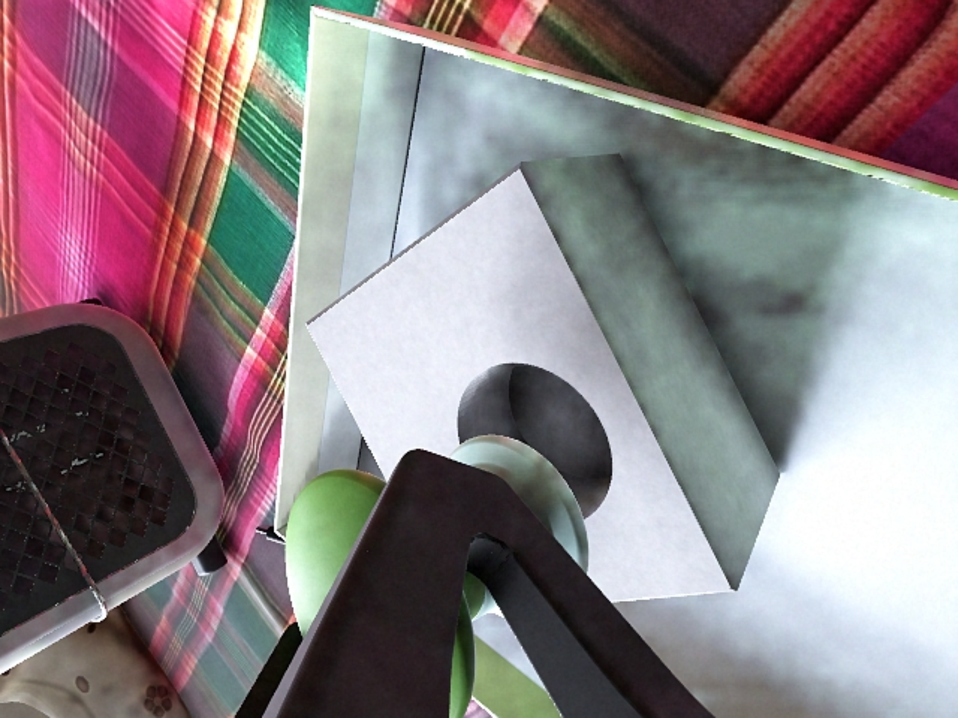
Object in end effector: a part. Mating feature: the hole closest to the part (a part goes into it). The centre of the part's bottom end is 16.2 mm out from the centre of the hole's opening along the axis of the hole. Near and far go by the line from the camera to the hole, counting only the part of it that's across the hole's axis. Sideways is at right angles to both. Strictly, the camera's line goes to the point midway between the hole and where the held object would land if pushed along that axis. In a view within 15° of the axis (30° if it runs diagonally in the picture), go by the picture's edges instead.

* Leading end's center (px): [508, 526]
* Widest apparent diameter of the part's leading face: 197 px
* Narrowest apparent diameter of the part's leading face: 136 px
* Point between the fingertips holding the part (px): [386, 557]
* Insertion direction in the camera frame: [0.56, -0.30, 0.77]
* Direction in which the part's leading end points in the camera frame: [0.65, -0.13, 0.75]
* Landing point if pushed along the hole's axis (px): [554, 480]

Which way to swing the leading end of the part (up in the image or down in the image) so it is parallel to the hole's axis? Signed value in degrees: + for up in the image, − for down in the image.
10.7
